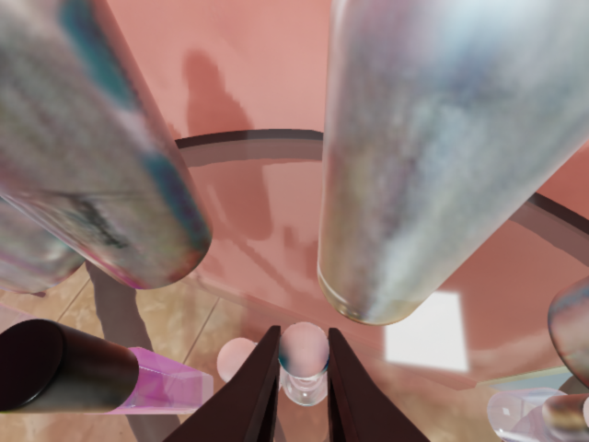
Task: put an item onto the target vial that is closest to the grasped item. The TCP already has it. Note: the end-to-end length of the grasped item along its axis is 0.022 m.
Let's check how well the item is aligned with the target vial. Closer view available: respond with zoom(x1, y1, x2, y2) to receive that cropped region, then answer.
zoom(250, 320, 350, 420)
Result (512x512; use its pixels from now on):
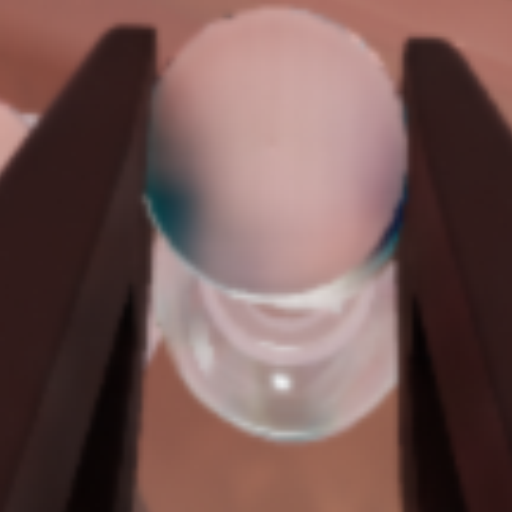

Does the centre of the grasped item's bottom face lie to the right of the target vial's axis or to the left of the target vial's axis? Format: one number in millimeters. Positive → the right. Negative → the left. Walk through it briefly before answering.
Lower end at [299, 181], target vial at [286, 258]
Gap along the axis ≈ 10.6 mm
Pushed straight on, it lands at [300, 201]
Its miss has a component of 14.6 px to the right
Scale that way ≈ 12.98 px/mm
Offset = 14.6 / 12.98 = 1.1 mm
So: +1.1

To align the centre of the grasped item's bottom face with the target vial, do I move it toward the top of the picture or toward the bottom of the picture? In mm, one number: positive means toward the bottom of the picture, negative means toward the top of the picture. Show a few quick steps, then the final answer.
Lower end at [299, 181], target vial at [286, 258]
Gap along the axis ≈ 10.6 mm
Pushed straight on, it lands at [300, 201]
Its miss has a component of 56.5 px toward the top of the picture
Scale that way ≈ 14.15 px/mm
Offset = 56.5 / 14.15 = 4.0 mm
So: +4.0

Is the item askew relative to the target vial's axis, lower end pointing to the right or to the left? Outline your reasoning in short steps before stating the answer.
Lower end at [299, 181]
20 mm back along its center line: [275, 151]
If it were straight, that would be at [298, 133]
The difference has a component of 23.3 px to the left
At about 16.25 px/mm, that's 23.3 / 16.25 = 1.4 mm
Its top leans asin(1.4 / 20) = 4° that way, so its lower end points to the right
So: Right

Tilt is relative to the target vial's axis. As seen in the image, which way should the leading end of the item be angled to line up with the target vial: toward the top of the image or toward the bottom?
bottom

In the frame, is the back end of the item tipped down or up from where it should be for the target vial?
down

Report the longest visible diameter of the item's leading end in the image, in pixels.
248

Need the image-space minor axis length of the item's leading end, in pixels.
228

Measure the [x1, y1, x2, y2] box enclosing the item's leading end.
[186, 61, 414, 309]

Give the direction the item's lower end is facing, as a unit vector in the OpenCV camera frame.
[0.11, 0.46, 0.88]

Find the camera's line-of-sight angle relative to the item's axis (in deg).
6

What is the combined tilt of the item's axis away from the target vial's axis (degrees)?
5
